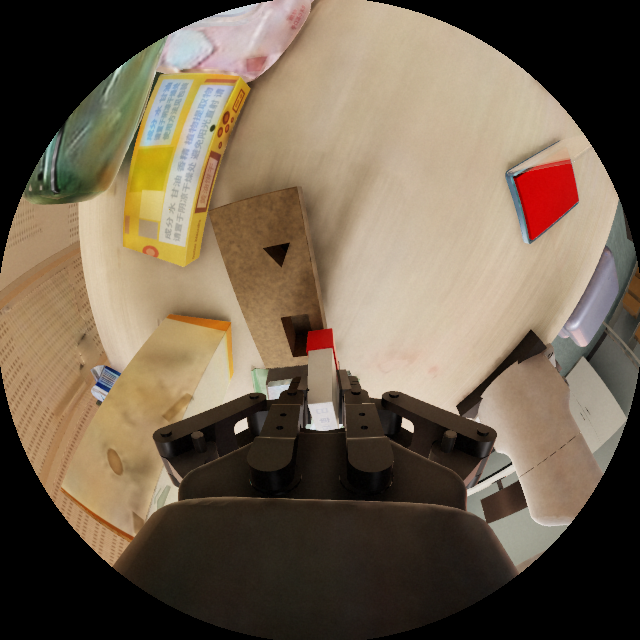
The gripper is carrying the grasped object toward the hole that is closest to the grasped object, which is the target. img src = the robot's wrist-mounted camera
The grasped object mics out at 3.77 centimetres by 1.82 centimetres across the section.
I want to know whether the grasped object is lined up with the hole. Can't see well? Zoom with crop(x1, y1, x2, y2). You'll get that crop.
crop(240, 310, 420, 490)
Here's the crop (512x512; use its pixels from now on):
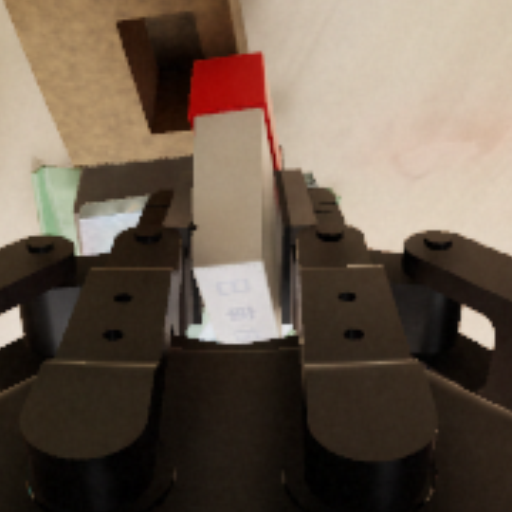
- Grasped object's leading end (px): [239, 113]
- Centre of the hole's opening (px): [170, 77]
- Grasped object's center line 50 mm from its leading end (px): [240, 257]
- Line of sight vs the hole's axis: 39 degrees
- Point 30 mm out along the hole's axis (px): [161, 158]
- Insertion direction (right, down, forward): [0.00, -0.56, 0.83]
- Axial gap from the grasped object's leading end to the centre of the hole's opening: 3.7 mm
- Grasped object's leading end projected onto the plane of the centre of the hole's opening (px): [239, 104]
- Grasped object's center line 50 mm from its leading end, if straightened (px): [243, 267]
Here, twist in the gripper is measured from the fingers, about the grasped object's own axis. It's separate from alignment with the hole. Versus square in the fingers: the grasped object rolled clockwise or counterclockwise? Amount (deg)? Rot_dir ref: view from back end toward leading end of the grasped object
Counterclockwise, 8 degrees
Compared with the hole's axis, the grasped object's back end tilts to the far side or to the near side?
Near side
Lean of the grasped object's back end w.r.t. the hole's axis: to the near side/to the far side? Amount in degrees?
Near side, 4 degrees
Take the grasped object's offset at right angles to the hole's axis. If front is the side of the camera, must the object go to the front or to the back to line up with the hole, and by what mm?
To the front, 8.5 mm.
